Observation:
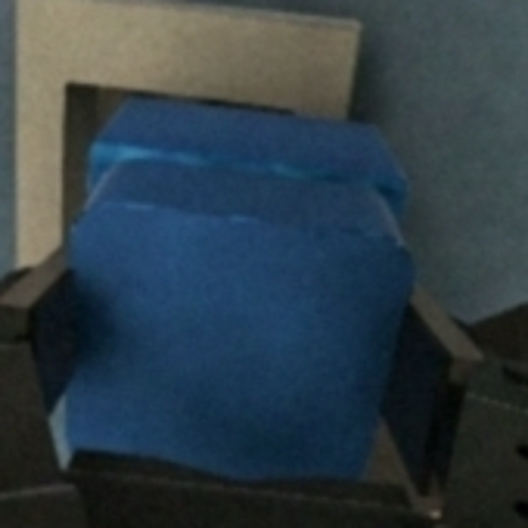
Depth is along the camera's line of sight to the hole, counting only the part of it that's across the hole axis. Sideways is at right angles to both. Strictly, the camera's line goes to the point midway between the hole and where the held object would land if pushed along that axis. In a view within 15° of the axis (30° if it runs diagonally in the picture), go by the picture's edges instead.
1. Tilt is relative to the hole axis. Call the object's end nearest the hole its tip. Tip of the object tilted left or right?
Left
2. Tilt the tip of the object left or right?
Right
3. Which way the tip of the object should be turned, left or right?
It should be turned to the right.
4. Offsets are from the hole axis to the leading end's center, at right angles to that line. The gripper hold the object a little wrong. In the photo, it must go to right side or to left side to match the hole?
Left side
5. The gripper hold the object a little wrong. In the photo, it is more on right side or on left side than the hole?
Right side
